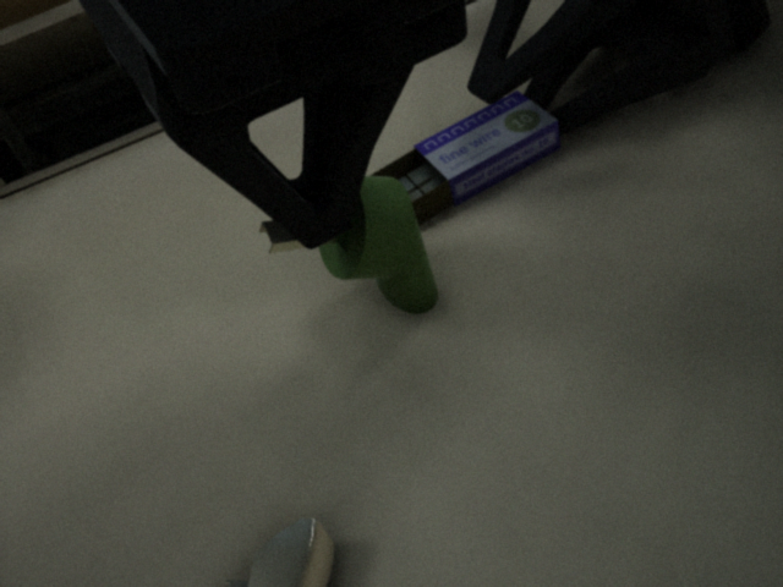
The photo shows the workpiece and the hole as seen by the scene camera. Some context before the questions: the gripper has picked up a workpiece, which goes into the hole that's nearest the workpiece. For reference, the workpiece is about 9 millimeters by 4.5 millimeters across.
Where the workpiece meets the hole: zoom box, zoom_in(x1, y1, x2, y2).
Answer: zoom_in(200, 150, 370, 320)
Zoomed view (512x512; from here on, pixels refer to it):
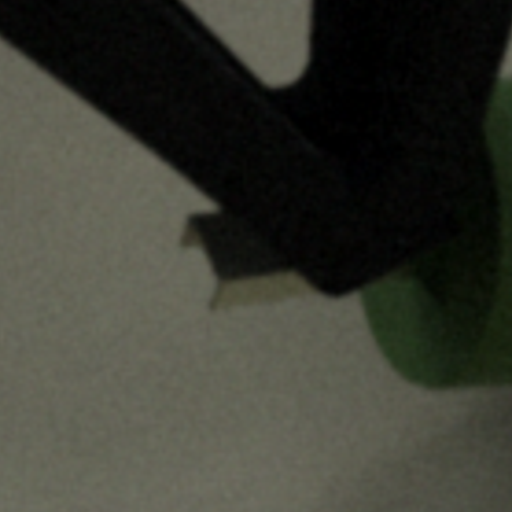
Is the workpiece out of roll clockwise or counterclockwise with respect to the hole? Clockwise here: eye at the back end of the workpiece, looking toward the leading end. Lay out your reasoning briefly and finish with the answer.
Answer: Across its leading end, its midline runs from [397, 200] to [432, 262]
Matched to the hole, that would run from [394, 209] to [435, 253]
So it's rolled about 17° clockwise
Answer: Clockwise
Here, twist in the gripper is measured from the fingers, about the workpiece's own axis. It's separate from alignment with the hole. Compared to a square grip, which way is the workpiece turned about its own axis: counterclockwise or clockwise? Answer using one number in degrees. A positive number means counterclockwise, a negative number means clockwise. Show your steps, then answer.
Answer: Across its leading end, its midline runs from [397, 200] to [432, 262]
Square in the fingers, that would run from [395, 208] to [434, 255]
So it's rolled about 14° clockwise
Answer: -14
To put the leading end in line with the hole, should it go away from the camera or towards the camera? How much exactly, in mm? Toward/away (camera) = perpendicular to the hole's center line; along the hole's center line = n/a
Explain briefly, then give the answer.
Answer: Leading end at [414, 231], hole at [423, 232]
Gap along the axis ≈ 2.6 mm
Pushed straight in, it lands at [436, 231]
Its miss has a component of 13.1 px towards the camera
Scale that way ≈ 4.46 px/mm
Offset = 13.1 / 4.46 = 2.9 mm
Answer: Away, 2.9 mm
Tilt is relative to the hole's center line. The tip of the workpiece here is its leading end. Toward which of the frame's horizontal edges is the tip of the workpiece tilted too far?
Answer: Toward the top edge
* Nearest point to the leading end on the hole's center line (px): [401, 232]
